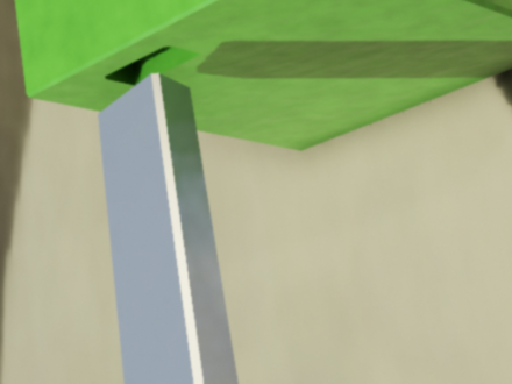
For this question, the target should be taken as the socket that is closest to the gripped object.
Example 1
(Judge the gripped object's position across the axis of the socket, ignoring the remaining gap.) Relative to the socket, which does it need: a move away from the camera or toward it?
away
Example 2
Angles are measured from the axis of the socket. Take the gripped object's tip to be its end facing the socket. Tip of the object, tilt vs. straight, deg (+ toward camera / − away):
-17°
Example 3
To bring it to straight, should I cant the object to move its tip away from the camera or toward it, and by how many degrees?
Tip toward the camera, 17°
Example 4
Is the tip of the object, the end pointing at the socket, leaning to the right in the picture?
Yes
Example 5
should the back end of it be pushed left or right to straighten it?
right
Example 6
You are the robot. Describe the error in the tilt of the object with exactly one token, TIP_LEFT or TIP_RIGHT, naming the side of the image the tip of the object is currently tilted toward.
TIP_RIGHT
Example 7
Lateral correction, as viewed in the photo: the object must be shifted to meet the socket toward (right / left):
Right
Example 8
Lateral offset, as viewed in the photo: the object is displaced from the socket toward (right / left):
Left
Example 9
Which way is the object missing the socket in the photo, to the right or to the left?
It's missing it to the left.
